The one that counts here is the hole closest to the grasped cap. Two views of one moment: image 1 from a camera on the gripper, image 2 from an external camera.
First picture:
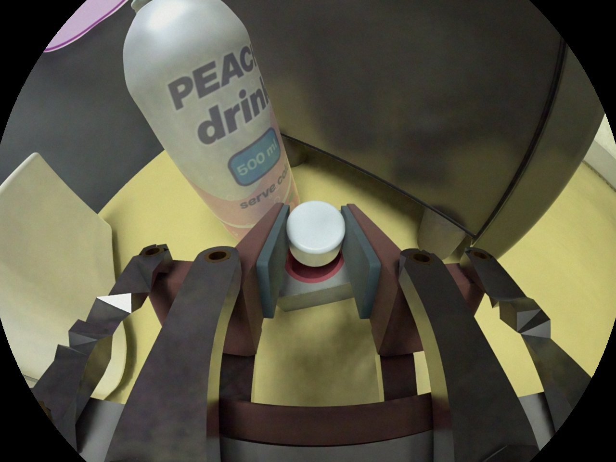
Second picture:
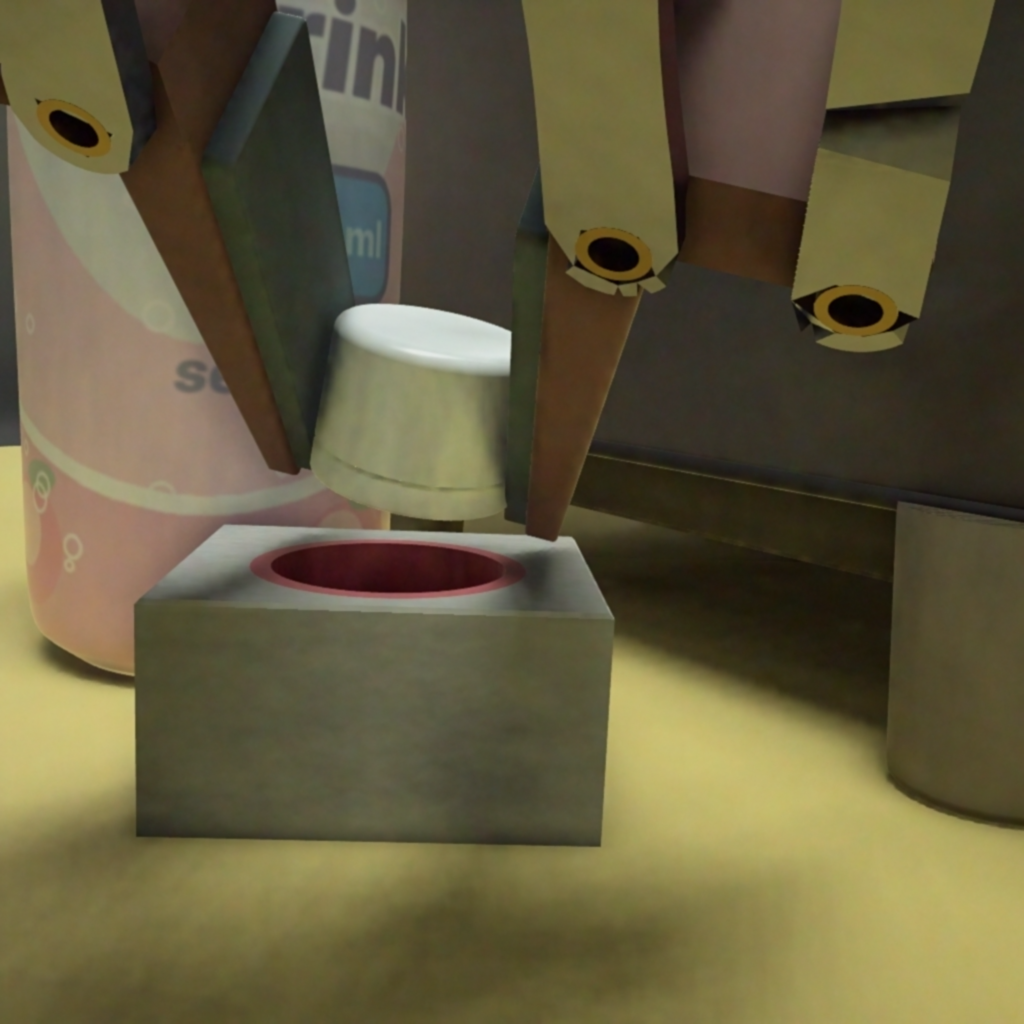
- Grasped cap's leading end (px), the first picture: (314, 241)
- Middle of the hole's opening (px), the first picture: (313, 252)
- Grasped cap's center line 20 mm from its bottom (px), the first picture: (316, 224)
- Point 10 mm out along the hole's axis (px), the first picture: (310, 243)
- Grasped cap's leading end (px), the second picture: (411, 479)
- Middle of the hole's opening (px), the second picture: (389, 565)
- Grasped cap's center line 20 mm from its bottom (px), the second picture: (439, 330)
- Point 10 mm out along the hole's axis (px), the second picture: (391, 490)
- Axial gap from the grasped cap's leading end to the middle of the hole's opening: 11.6 mm
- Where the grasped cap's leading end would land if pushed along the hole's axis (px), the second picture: (409, 567)
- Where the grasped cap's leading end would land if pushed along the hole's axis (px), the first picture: (318, 252)
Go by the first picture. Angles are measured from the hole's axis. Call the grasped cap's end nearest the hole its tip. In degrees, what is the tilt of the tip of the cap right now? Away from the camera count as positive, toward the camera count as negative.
+13°
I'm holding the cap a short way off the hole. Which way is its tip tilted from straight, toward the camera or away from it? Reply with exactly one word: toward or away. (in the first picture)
away
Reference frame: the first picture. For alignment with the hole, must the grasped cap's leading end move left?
Yes
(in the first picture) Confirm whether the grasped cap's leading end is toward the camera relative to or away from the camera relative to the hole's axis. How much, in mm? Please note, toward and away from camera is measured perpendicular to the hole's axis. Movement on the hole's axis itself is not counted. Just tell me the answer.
Toward, 0.8 mm
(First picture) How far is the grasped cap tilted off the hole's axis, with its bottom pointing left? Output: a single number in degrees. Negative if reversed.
7
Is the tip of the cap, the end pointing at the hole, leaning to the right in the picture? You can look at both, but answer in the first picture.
No
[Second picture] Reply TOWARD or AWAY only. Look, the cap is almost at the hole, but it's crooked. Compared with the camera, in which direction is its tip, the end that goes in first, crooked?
AWAY
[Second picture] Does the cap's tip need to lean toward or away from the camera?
It needs to lean toward the camera.
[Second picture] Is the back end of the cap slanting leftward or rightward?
It slants rightward.
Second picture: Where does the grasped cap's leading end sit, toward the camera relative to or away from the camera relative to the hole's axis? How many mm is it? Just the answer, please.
Toward, 0.6 mm
